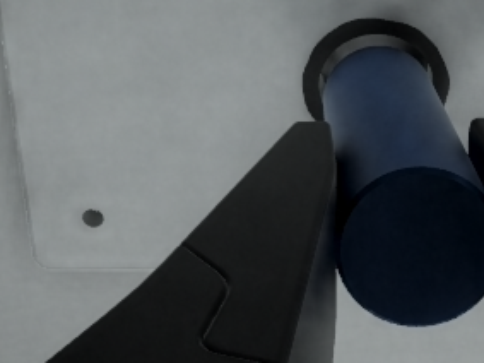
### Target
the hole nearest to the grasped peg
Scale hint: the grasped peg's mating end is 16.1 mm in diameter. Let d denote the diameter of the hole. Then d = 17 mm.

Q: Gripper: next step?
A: Swing the grasped peg's back end 3 deg to the left and 13 deg away from the viewer, pivoting on its leading end. Then guide it straight in.
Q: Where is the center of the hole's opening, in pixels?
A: (376, 86)
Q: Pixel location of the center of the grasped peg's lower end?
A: (378, 98)
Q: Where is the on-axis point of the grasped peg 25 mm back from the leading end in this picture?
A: (394, 157)
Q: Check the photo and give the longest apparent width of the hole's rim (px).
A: 115 px
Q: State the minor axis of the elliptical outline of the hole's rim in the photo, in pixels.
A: 101 px
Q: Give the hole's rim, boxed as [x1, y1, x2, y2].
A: [319, 34, 433, 135]
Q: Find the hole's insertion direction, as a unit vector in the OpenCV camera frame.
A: [0.01, -0.36, 0.93]
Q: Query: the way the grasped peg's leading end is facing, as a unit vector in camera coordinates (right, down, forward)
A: [-0.02, -0.13, 0.99]
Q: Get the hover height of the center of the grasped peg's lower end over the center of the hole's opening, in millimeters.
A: 4.0 mm
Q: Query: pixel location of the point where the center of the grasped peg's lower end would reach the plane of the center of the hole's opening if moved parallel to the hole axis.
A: (377, 85)
